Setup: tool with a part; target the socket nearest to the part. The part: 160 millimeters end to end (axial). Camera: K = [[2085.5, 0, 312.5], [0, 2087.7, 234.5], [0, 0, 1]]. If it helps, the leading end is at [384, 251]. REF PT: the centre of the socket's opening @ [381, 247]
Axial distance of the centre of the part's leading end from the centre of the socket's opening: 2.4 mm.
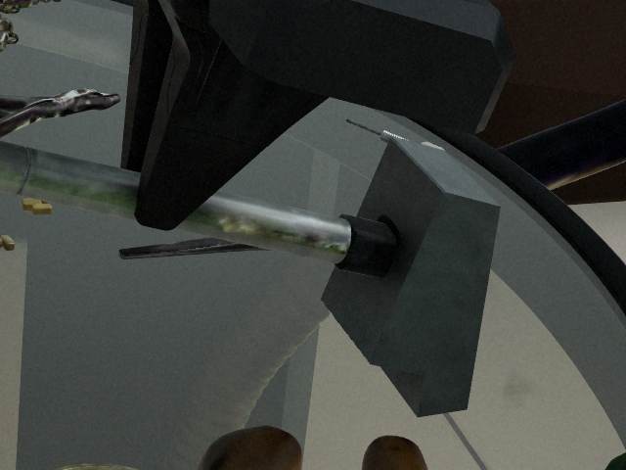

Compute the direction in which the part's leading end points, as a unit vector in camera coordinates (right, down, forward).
[0.87, 0.19, 0.46]

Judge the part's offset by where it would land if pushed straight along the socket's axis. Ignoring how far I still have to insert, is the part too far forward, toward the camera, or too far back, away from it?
It's too far forward.

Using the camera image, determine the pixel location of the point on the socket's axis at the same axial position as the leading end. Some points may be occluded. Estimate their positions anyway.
[374, 246]

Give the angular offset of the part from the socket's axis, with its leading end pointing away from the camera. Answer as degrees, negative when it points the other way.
0

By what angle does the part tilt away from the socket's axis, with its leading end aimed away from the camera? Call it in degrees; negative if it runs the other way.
0

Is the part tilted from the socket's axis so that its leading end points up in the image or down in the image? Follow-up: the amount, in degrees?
up, 1 degree

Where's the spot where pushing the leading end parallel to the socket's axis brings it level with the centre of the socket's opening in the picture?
[391, 252]
